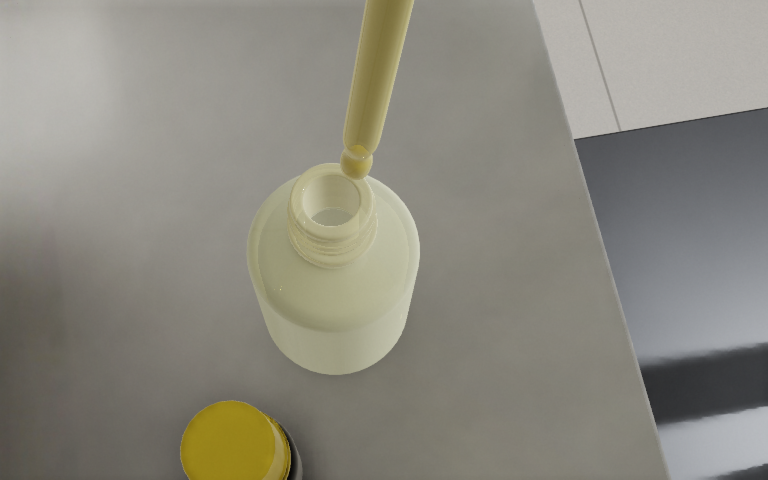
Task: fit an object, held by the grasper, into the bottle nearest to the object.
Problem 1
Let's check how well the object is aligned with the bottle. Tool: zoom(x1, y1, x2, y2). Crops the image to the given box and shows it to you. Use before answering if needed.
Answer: zoom(260, 100, 440, 280)
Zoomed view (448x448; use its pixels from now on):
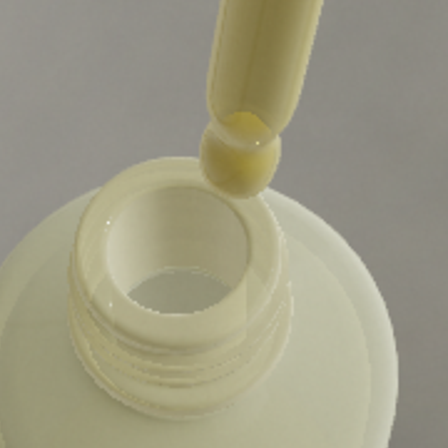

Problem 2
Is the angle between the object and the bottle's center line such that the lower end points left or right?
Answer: Left

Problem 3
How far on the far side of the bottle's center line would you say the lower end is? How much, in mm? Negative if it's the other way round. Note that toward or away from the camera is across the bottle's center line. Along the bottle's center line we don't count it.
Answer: 2

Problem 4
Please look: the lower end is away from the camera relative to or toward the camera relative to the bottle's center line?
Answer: Away

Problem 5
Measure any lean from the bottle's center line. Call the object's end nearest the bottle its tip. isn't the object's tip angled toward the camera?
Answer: yes

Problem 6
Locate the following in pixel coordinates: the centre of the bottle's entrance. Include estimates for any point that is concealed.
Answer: (177, 247)

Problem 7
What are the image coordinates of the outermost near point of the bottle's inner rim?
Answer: (177, 312)

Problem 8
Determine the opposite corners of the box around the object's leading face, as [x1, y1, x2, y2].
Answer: [198, 146, 270, 208]

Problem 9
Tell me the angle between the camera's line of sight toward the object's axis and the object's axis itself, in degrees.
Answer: 33°

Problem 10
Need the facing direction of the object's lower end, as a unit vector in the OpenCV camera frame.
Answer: [-0.14, 0.46, 0.88]

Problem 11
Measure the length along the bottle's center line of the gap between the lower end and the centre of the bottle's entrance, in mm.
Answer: 9 mm

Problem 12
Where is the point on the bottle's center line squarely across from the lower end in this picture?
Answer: (175, 200)

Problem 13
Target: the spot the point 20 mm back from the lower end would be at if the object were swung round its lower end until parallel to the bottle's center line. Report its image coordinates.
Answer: (236, 49)

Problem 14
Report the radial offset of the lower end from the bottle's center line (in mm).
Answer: 5 mm
